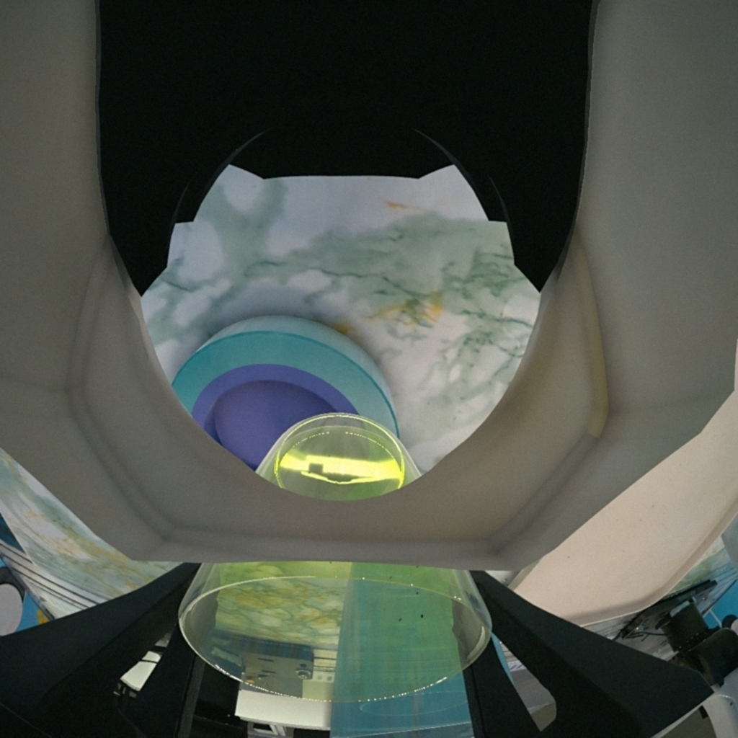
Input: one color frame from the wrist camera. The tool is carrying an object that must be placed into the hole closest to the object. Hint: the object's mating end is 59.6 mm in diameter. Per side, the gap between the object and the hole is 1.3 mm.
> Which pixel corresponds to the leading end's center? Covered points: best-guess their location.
(339, 472)
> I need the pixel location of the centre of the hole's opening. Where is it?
(276, 449)
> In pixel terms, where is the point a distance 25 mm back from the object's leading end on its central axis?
(337, 514)
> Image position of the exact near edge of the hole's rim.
(284, 381)
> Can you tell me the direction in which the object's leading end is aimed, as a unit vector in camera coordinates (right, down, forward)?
[-0.04, -0.34, 0.94]
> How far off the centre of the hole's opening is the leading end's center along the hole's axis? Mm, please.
4.4 mm
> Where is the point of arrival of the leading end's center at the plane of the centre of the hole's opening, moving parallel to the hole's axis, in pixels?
(340, 465)
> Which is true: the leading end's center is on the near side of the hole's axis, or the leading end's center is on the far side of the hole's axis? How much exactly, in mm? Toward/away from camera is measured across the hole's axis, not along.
Far side, 1.9 mm
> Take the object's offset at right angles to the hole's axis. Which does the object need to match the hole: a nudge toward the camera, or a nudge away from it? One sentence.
It needs a nudge toward the camera.
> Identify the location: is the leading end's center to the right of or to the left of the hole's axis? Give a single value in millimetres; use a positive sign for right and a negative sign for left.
26.6
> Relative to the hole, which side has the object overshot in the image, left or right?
Right
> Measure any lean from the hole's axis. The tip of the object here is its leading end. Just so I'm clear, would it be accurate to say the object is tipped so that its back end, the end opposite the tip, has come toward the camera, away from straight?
Yes
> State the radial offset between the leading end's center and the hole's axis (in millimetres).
26.7 mm
